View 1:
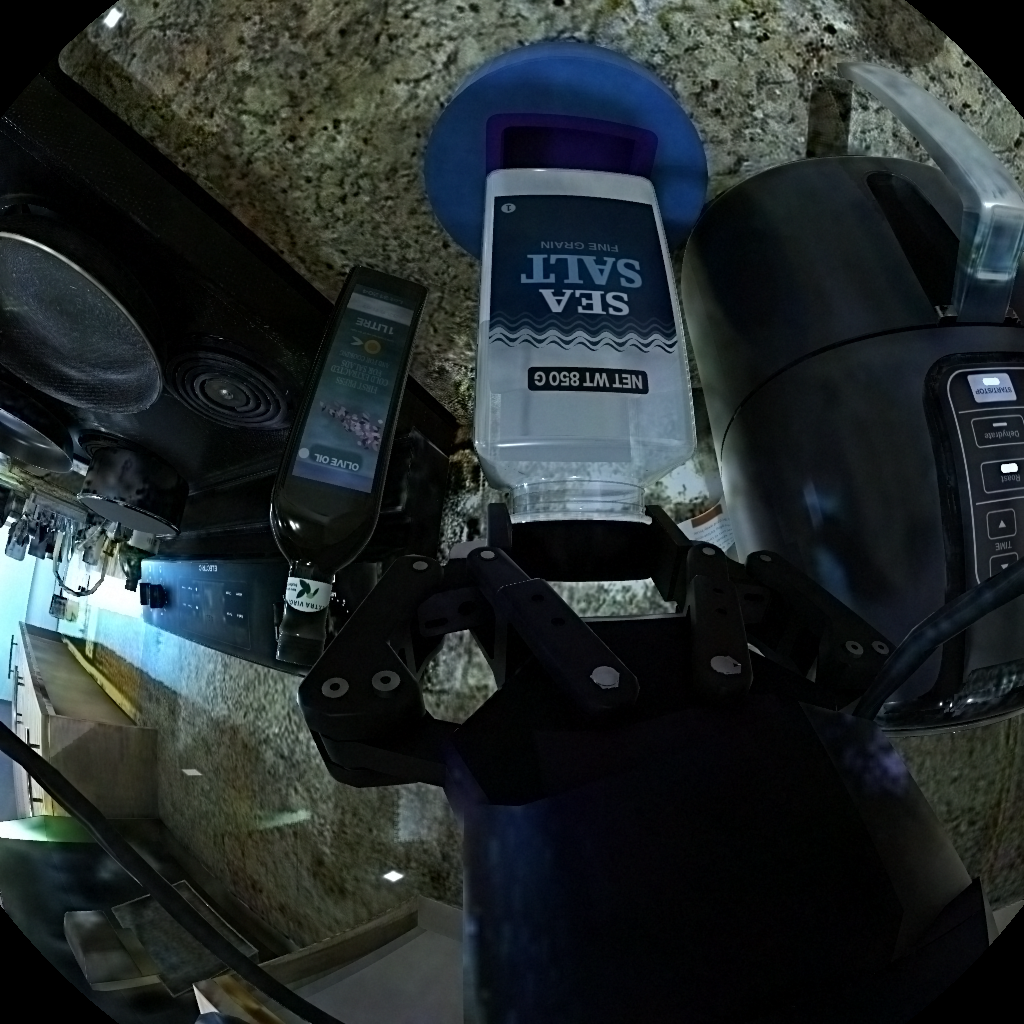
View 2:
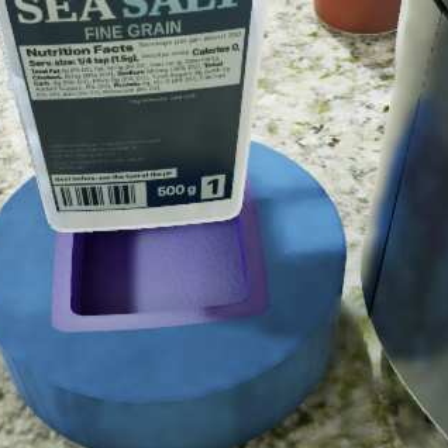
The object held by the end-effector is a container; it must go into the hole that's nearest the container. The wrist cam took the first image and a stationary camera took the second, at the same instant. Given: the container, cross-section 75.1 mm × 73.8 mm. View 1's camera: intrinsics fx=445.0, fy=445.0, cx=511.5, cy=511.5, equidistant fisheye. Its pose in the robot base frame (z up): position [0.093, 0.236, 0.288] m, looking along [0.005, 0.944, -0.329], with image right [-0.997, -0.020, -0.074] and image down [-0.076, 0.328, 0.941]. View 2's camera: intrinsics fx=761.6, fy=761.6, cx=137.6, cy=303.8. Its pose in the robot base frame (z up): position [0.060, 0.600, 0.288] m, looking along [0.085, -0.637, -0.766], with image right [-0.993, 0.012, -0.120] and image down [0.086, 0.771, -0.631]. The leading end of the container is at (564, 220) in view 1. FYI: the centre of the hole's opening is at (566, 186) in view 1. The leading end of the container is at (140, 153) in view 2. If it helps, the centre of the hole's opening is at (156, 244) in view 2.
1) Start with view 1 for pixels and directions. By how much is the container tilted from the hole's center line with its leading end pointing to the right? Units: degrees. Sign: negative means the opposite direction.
-2
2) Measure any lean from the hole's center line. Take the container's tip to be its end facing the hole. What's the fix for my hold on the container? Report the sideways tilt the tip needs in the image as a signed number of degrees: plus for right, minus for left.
2°
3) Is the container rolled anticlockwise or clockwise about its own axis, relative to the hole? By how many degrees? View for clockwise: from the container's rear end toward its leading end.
2° anticlockwise
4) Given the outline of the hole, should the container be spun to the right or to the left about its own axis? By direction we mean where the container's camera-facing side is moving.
right
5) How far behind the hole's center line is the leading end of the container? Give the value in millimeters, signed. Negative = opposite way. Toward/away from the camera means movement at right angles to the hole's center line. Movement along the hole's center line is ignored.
-5.2
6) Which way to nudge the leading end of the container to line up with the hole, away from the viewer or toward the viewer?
away
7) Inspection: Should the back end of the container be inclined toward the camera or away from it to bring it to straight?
The back end should be inclined 13° toward the camera.
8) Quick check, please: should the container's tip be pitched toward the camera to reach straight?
No
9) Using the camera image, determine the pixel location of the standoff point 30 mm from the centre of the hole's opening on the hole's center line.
(567, 212)
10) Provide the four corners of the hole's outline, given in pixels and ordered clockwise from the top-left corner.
(499, 123), (645, 139), (619, 244), (499, 232)
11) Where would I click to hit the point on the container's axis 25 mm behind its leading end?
(567, 257)
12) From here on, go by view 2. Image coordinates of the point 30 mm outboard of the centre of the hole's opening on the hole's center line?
(149, 193)
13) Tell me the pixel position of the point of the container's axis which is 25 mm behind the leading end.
(137, 110)
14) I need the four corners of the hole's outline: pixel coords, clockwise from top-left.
(75, 193), (234, 177), (252, 303), (68, 319)
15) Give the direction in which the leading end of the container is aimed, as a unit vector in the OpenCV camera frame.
[0.05, 0.46, 0.89]
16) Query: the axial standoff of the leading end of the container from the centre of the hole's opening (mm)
46.6
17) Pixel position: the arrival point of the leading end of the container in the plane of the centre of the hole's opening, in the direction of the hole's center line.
(152, 236)
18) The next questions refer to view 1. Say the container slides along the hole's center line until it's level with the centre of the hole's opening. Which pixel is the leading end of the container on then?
(564, 179)
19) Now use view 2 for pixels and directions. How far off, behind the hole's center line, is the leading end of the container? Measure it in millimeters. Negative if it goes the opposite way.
5.2
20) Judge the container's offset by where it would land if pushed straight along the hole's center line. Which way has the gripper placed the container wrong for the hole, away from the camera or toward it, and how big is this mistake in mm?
Away from the camera, 5.2 mm.
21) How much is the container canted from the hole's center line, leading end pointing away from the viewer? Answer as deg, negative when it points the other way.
13
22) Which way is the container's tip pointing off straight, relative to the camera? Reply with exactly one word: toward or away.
away
